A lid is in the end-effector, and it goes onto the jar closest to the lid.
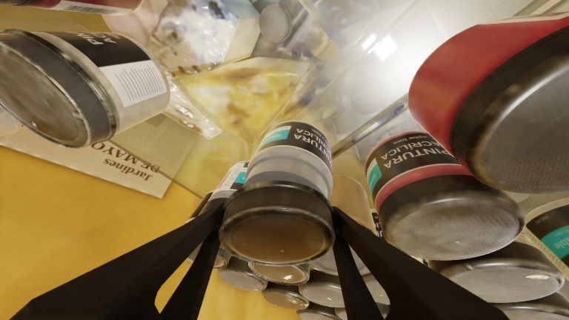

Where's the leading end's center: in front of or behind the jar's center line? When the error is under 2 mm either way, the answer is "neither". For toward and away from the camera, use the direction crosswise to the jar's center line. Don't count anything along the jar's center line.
neither

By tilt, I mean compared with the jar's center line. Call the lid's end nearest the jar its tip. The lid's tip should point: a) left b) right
b

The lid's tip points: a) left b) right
a

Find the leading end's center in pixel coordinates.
(278, 219)

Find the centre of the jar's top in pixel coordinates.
(282, 204)

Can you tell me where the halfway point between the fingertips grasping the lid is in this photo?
(278, 211)

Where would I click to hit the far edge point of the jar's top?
(276, 228)

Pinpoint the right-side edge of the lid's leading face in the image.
(330, 224)

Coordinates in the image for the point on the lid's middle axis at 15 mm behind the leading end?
(277, 242)

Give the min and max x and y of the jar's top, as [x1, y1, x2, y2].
[241, 170, 327, 230]

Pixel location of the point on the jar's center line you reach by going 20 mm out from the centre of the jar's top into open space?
(276, 230)

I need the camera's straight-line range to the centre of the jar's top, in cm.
12.4 cm

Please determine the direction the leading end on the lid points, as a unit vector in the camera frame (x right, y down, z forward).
[0.01, -0.61, 0.79]

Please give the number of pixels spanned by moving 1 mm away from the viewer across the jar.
0.9

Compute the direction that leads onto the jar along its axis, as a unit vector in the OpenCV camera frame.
[0.19, -0.58, 0.79]

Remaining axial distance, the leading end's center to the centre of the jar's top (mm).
11.7 mm

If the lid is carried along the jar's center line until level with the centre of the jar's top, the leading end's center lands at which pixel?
(281, 205)

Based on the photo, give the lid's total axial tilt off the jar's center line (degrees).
10°
